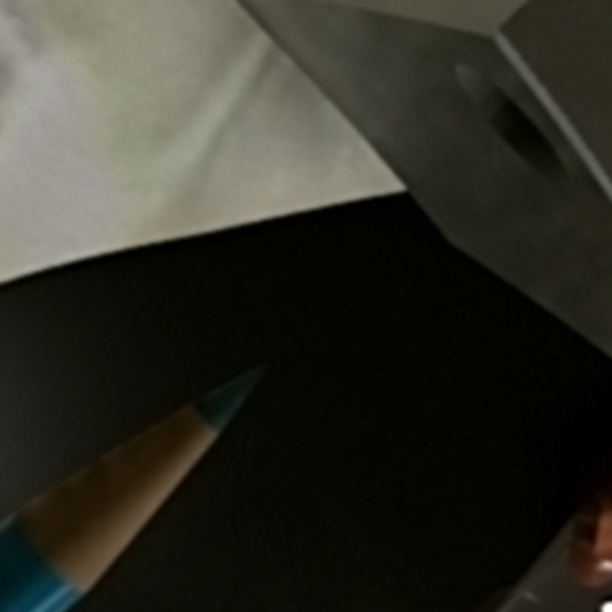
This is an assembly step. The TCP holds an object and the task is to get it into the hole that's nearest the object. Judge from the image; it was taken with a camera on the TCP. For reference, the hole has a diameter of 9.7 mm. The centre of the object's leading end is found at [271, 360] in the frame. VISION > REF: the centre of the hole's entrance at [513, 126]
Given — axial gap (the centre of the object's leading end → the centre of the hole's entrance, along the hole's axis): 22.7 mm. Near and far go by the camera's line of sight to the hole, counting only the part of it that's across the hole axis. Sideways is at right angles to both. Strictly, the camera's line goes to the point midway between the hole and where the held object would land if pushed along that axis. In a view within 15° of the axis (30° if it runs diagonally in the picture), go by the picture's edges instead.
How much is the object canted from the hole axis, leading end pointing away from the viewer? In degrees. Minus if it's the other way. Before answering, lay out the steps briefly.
Leading end at [271, 360]
20 mm back along its center line: [52, 550]
If it were straight, that would be at [58, 555]
The difference has a component of 1.0 px toward the viewer
At about 3.64 px/mm, that's 1.0 / 3.64 = 0.3 mm
Its back end leans asin(0.3 / 20) = 1° that way, so its leading end points away from the viewer
=> 1
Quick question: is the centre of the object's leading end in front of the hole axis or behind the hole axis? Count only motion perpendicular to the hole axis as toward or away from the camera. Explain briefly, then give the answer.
Leading end at [271, 360], hole at [513, 126]
Gap along the axis ≈ 22.7 mm
Pushed straight in, it lands at [513, 134]
Its miss has a component of 5.5 px away from the viewer
Scale that way ≈ 3.39 px/mm
Offset = 5.5 / 3.39 = 1.6 mm
=> Behind
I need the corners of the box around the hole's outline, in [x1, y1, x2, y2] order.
[455, 63, 570, 188]
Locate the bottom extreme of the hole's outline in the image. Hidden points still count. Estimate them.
[568, 188]
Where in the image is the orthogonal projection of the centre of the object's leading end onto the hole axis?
[267, 356]
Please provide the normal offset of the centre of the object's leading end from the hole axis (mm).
1.7 mm
